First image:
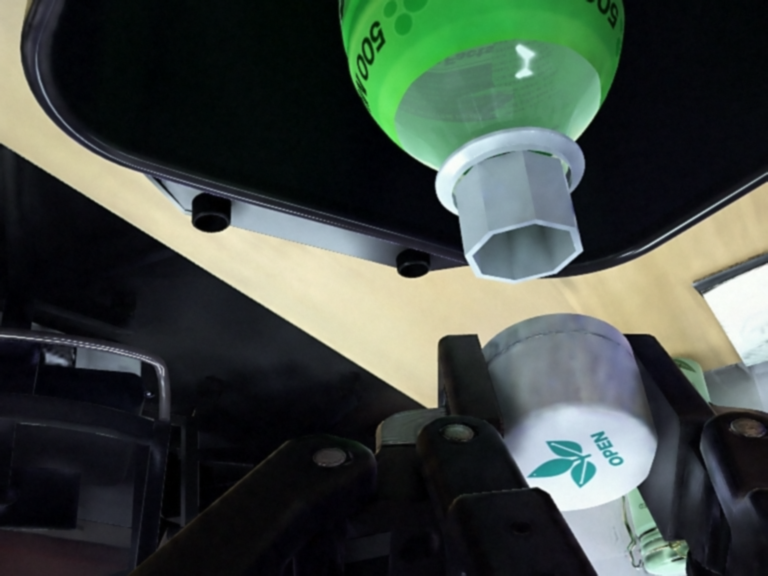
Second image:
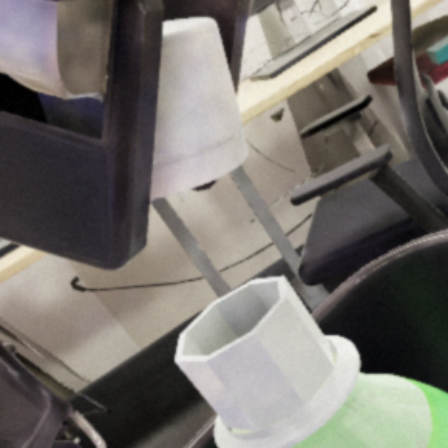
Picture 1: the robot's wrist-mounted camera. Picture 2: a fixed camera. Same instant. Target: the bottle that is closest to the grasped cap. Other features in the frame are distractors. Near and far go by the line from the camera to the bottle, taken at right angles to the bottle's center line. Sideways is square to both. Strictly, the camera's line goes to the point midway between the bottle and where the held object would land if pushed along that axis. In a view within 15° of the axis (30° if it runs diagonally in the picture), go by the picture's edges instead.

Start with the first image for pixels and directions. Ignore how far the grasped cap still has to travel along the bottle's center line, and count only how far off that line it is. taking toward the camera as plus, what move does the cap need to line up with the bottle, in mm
-5.0 mm
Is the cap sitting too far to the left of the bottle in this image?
No
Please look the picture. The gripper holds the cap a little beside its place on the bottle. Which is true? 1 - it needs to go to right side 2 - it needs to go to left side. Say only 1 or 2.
2
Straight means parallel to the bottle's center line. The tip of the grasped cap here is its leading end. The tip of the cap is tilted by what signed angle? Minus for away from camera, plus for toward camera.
-19°
